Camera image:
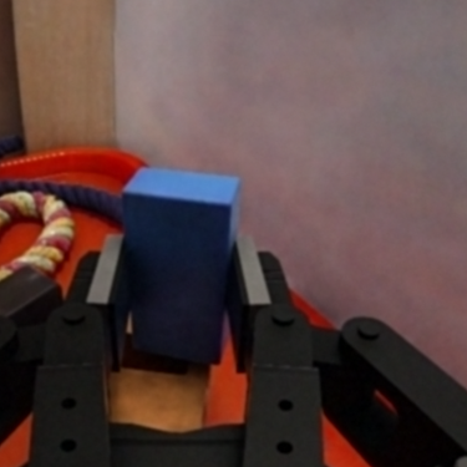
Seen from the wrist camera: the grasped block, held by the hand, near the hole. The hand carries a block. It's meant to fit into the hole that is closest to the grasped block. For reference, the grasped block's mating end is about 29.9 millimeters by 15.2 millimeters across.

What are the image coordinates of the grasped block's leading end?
[181, 343]
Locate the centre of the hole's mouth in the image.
[144, 352]
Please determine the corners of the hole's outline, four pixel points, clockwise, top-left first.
[106, 330], [193, 340], [187, 375], [93, 363]
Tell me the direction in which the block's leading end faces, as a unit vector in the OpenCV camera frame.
[0.03, 0.88, 0.47]
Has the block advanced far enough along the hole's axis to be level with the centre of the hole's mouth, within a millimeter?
no
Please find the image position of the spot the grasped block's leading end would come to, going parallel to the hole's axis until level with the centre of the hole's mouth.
[181, 353]
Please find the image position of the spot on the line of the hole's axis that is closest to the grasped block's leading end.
[144, 342]
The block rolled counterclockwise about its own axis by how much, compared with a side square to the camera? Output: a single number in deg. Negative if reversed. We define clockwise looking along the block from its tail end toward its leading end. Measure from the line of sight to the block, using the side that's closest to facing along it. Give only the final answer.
-16
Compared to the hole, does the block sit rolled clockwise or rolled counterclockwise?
clockwise
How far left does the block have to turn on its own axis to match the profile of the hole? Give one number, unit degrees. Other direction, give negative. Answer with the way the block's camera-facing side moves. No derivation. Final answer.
-8
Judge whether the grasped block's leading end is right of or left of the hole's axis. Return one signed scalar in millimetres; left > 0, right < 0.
-12.6
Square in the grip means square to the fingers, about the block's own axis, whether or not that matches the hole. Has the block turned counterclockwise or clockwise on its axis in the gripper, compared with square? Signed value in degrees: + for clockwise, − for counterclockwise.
+15
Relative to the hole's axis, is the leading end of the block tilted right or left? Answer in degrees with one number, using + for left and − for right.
-1
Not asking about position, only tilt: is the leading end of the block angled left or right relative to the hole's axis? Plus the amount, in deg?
right, 1°
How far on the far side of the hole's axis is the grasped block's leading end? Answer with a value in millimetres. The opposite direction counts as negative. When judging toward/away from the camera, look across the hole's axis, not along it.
-0.6
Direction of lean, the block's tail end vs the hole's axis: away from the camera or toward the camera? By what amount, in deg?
toward, 1°
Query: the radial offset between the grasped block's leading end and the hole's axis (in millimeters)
12.6 mm
